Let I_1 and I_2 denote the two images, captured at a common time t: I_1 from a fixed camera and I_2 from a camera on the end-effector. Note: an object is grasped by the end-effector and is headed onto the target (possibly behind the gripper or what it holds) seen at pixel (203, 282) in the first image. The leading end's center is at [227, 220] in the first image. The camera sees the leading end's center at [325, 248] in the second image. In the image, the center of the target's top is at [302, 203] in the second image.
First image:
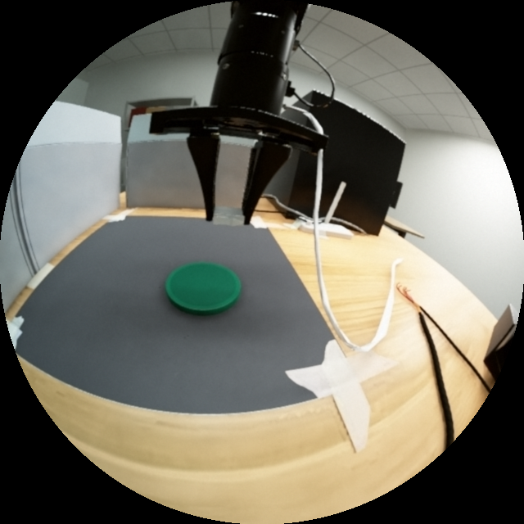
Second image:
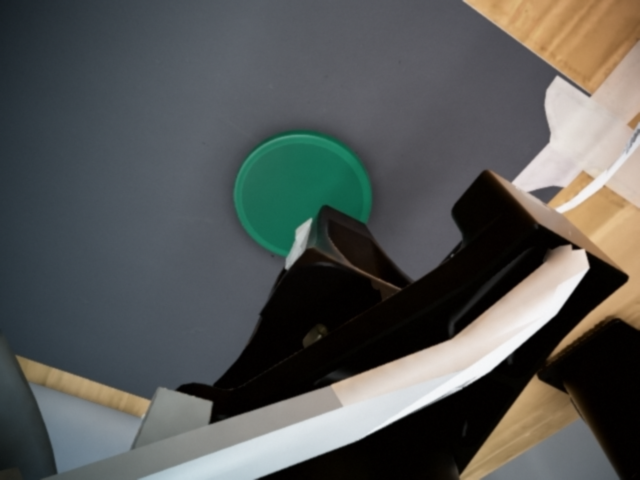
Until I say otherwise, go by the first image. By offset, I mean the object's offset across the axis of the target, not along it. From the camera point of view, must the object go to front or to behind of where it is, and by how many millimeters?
To behind, 5.9 mm
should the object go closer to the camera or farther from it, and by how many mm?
farther from the camera, 5.9 mm
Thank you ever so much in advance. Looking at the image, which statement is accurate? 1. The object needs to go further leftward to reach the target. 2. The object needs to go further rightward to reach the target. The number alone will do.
1
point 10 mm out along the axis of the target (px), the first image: [203, 275]
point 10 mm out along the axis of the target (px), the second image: [301, 210]
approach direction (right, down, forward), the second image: [0.03, -0.53, 0.85]
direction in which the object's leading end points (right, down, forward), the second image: [-0.02, -0.55, 0.83]
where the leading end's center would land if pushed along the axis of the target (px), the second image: [327, 179]
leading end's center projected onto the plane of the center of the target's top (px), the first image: [222, 286]
